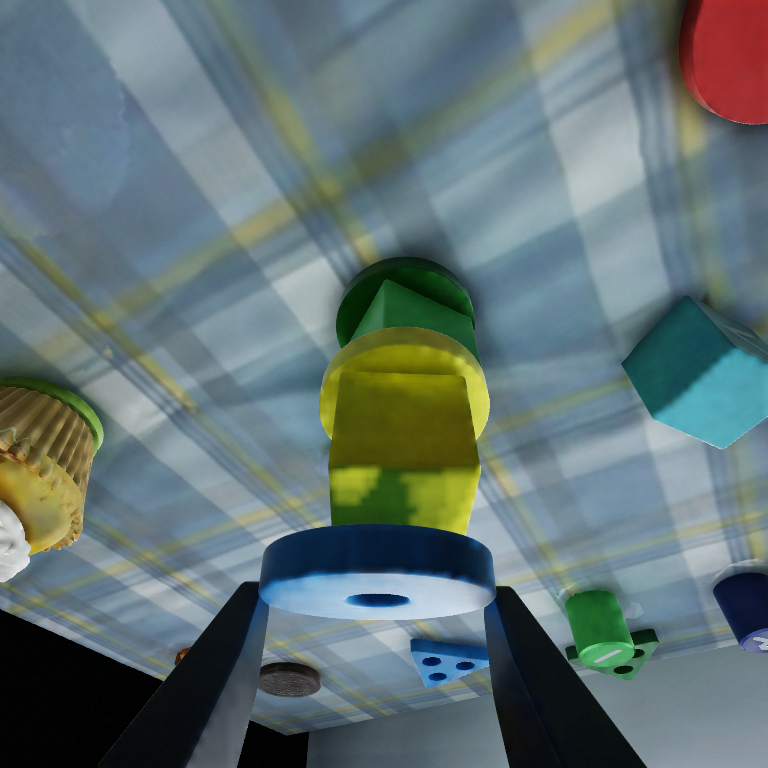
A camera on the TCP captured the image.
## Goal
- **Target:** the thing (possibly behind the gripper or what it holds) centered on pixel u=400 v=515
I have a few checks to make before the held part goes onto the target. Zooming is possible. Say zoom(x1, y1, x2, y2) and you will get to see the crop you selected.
zoom(190, 390, 550, 750)
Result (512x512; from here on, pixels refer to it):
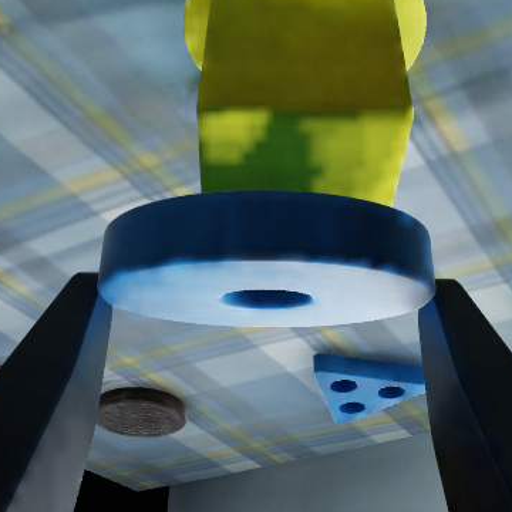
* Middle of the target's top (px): [299, 178]
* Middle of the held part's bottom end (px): [267, 240]
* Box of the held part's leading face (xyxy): [105, 188, 429, 275]
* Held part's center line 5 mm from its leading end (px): [266, 278]
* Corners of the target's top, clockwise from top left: [194, 107], [418, 116], [386, 238], [199, 231]
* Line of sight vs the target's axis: 54°
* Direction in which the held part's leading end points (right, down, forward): [0.01, -0.83, 0.55]
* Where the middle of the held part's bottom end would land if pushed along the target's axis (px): [268, 178]
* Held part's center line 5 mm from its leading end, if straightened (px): [266, 274]
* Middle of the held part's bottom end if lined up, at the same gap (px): [300, 240]

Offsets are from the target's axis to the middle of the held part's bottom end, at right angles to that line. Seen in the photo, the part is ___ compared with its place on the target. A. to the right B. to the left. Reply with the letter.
B

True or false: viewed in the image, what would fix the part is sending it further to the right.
True

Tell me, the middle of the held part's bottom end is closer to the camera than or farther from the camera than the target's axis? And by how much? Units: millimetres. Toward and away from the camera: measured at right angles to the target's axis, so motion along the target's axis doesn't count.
0.0 mm

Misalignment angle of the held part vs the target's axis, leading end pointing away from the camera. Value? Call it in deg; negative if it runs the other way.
-17
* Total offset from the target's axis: 4.5 mm
